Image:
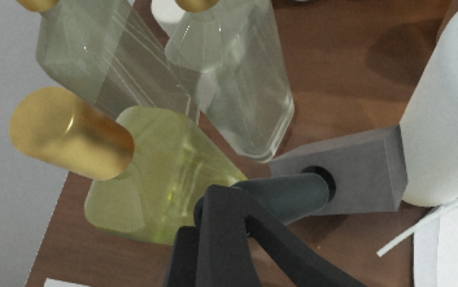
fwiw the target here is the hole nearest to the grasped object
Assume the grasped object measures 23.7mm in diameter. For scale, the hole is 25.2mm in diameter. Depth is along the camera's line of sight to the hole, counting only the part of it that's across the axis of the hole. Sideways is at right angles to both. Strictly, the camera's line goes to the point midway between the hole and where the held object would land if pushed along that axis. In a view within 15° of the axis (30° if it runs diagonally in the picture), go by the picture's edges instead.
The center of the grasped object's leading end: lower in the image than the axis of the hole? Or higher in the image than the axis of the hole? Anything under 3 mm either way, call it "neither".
neither

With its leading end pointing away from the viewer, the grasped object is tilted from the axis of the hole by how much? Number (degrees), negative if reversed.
+9

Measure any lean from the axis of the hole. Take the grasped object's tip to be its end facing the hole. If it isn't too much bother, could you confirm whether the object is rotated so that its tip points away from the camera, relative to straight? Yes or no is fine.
Yes

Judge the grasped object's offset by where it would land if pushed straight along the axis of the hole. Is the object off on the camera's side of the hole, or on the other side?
the other side

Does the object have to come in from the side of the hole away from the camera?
Yes

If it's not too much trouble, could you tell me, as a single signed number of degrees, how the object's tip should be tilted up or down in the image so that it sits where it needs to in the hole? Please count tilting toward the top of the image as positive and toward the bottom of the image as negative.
+11°
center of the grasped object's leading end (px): [311, 192]
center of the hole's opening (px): [316, 186]
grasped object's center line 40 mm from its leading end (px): [275, 201]
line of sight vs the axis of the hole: 31°
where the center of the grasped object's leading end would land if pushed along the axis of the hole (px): [313, 190]
